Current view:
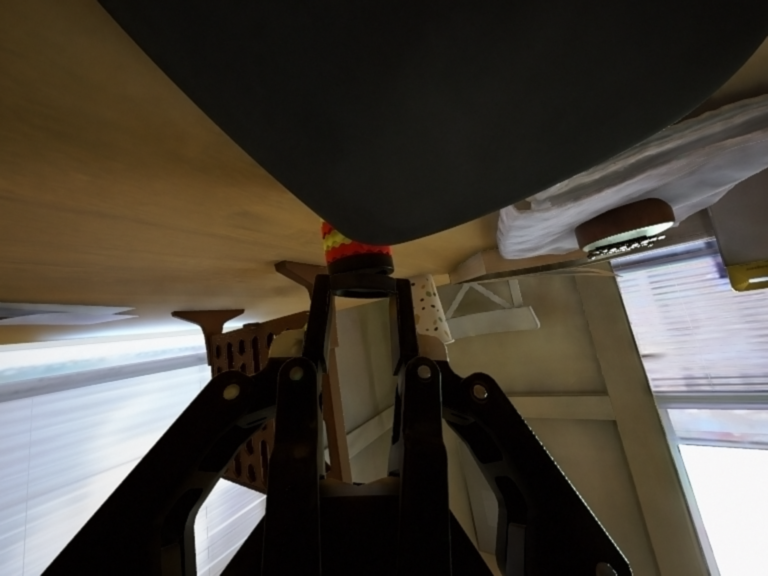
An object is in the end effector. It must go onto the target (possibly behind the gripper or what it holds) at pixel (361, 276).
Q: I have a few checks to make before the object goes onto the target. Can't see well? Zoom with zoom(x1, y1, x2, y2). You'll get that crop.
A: zoom(300, 220, 420, 340)
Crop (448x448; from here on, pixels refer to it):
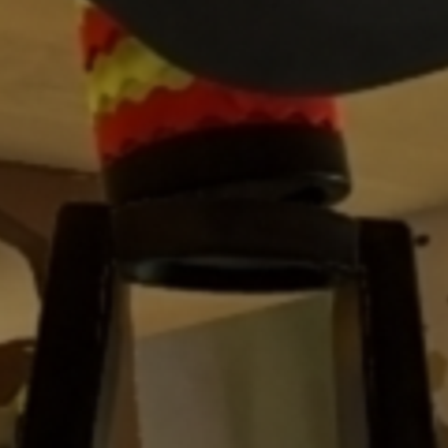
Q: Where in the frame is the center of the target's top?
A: [231, 211]
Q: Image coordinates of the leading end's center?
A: [234, 225]
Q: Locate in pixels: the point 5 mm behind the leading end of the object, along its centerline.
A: [233, 265]
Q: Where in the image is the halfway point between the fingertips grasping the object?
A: [232, 254]
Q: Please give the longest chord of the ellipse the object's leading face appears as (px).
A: 258 px
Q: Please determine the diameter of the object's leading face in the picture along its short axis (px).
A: 52 px
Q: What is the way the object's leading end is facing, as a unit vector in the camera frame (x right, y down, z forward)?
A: [0.02, -0.98, 0.17]
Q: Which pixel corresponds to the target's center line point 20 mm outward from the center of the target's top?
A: [255, 364]
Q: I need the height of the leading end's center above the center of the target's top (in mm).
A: 3 mm
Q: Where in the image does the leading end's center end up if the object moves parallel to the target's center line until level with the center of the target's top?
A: [230, 198]
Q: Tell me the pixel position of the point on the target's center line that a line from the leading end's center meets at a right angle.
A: [235, 236]
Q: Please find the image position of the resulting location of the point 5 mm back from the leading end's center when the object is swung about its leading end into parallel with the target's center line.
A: [241, 265]
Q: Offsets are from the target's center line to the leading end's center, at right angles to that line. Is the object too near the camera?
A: Yes
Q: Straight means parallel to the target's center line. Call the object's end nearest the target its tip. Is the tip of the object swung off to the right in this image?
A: Yes.
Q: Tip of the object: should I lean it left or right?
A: Left.
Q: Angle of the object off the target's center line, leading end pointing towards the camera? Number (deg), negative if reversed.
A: 0
